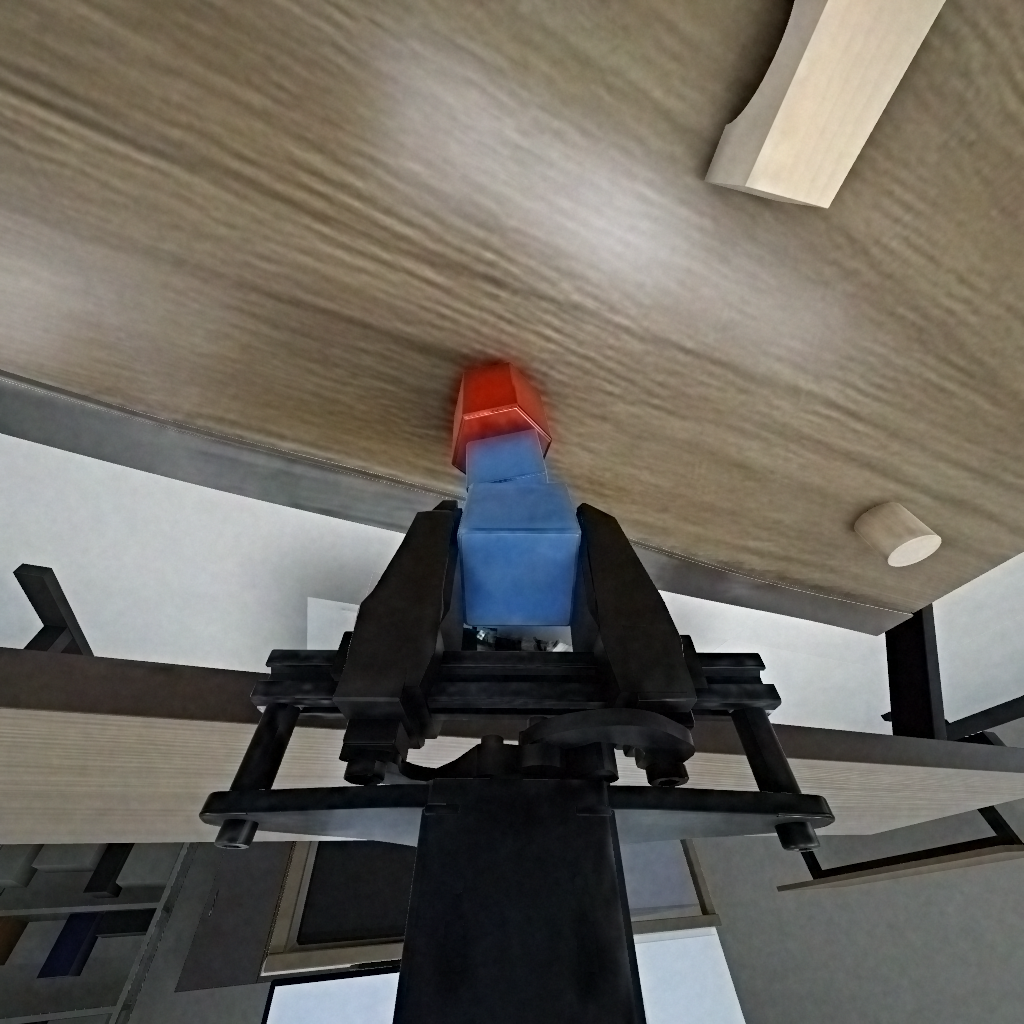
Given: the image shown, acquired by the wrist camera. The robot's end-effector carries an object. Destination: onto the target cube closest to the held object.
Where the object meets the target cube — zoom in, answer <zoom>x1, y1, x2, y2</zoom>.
<zoom>370, 360, 690, 680</zoom>
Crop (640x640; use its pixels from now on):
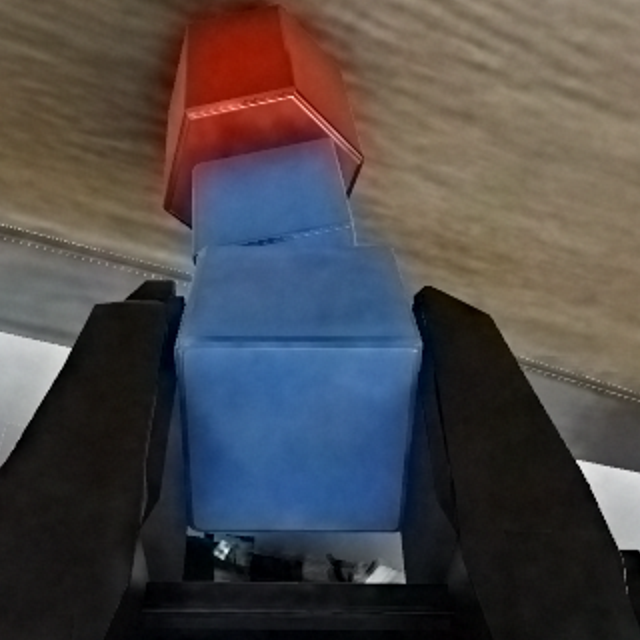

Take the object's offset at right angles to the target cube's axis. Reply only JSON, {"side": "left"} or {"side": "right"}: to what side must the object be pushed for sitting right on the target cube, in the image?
{"side": "left"}

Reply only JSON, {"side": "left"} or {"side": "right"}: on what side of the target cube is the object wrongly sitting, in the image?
{"side": "right"}

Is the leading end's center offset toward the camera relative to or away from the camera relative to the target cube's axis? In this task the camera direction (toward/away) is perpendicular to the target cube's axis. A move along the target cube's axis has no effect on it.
Toward

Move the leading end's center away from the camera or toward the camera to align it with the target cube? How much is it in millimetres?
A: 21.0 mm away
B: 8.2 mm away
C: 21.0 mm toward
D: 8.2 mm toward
B

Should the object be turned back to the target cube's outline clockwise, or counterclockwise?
counterclockwise

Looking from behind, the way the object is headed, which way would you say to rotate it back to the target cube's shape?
Counterclockwise.

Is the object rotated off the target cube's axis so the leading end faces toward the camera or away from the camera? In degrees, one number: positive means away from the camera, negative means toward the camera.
16

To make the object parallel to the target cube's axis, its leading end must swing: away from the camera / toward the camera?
Toward

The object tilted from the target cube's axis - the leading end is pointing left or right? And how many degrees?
3° right

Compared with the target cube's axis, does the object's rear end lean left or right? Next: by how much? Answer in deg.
3° left

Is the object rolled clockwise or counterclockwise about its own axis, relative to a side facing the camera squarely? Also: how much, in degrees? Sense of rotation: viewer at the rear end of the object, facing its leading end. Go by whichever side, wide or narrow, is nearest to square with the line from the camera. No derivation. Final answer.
2° clockwise

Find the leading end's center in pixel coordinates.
(294, 332)

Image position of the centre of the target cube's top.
(286, 303)

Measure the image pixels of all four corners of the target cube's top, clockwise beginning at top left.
(188, 254), (354, 222), (373, 346), (228, 372)

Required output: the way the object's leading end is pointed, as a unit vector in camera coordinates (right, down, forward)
[0.00, -0.44, 0.90]

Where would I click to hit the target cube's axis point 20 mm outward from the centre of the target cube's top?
(296, 386)

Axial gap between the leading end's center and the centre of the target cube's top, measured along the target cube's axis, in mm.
16.2 mm

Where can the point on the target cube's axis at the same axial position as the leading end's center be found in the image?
(294, 368)

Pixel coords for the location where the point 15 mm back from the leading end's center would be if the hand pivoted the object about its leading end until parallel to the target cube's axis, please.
(303, 405)
